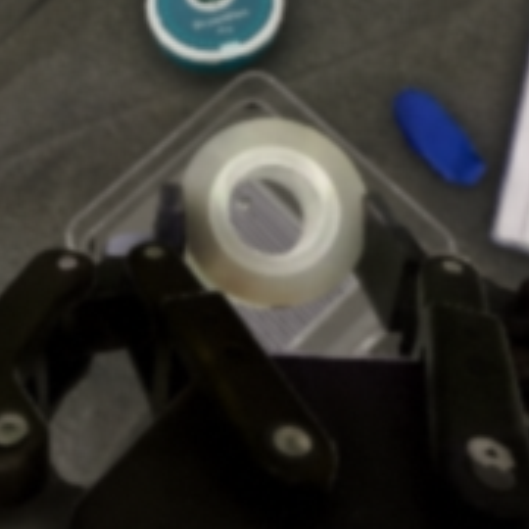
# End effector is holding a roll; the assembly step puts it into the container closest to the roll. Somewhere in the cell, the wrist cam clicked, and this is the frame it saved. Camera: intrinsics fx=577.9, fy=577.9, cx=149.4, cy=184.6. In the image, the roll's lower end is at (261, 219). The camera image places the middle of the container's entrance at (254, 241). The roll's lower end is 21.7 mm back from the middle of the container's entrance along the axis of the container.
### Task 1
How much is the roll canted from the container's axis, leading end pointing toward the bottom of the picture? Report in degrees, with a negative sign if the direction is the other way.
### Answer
-6
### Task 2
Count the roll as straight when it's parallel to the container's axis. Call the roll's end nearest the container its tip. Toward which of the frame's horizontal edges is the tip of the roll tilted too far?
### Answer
Toward the top edge
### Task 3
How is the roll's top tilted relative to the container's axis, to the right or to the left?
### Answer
right
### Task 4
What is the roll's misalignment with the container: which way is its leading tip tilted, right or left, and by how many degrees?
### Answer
Left, 5 degrees
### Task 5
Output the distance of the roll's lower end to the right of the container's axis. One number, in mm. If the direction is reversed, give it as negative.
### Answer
0.7
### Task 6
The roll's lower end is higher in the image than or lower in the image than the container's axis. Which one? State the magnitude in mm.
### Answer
higher, 1.8 mm
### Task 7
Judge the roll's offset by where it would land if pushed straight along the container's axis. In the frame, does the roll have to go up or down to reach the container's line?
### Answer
It has to go down in the frame.
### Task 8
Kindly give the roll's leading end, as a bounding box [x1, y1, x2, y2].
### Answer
[175, 136, 348, 308]
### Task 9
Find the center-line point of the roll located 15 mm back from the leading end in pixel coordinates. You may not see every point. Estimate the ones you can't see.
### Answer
(270, 210)
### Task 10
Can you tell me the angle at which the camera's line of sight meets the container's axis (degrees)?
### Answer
14°
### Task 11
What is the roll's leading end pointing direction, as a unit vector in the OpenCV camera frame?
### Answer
[0.01, 0.22, 0.98]
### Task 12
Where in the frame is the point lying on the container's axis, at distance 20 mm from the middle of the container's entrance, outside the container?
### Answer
(258, 226)
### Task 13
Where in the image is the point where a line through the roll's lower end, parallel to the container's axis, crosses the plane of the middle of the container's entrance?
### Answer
(256, 236)
